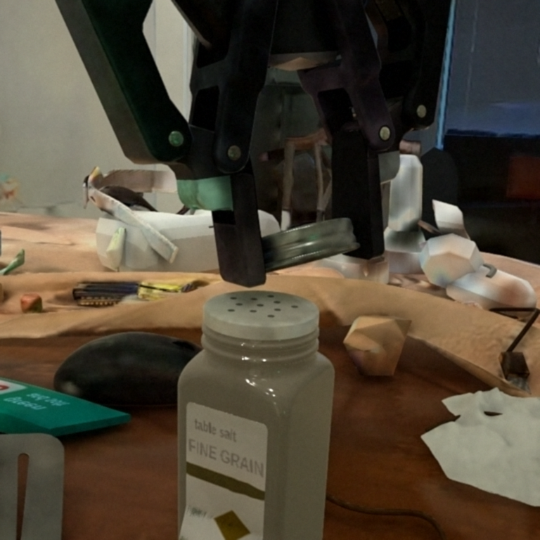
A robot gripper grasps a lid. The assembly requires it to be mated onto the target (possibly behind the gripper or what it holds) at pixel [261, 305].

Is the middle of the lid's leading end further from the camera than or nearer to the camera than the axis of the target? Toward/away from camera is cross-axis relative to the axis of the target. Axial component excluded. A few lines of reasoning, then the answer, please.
Leading end at (300, 263), target at (261, 305)
Gap along the axis ≈ 10.2 mm
Pushed straight on, it lands at (299, 289)
Its miss has a component of 17.5 px further from the camera
Scale that way ≈ 0.81 px/mm
Offset = 17.5 / 0.81 = 21.6 mm
So: further

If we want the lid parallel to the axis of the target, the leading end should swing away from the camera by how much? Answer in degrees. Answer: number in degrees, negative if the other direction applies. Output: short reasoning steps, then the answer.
If it were straight, the lid would be seen about 77° from end-on
It's seen about 92° from end-on
Its tail end leans 92 - 77 = 15° further from the camera, so its leading end points nearer to the camera
So: 15

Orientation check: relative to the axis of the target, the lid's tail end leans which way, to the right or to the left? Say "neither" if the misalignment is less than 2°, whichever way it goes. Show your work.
Leading end at (300, 263)
10 mm back along its center line: (294, 236)
If it were straight, that would be at (302, 236)
The difference has a component of 8.2 px to the left
At about 2.76 px/mm, that's 8.2 / 2.76 = 3.0 mm
Its tail end leans asin(3.0 / 10) = 17° that way, so its leading end points to the right
So: left
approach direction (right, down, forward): [-0.04, 0.97, 0.24]
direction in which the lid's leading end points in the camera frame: [0.25, 0.97, -0.03]
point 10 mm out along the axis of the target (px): (262, 276)
